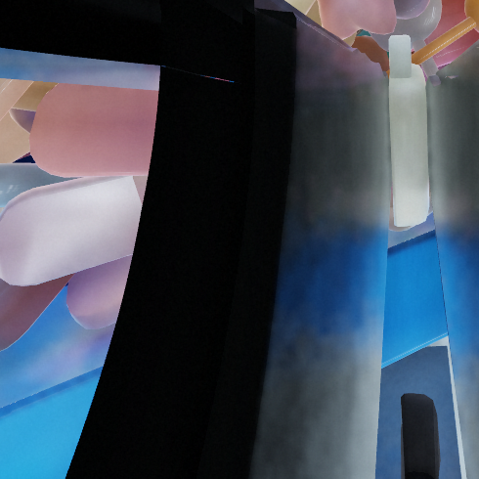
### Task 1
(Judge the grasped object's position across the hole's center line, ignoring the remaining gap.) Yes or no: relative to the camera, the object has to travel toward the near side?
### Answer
Yes
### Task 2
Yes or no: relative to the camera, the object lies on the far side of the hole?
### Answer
Yes
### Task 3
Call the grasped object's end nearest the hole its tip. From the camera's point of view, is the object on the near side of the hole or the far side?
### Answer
The far side.
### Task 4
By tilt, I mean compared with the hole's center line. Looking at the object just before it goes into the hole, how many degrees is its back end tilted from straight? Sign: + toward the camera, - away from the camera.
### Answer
+2°
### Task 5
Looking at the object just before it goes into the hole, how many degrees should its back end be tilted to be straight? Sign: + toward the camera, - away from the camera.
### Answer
-2°
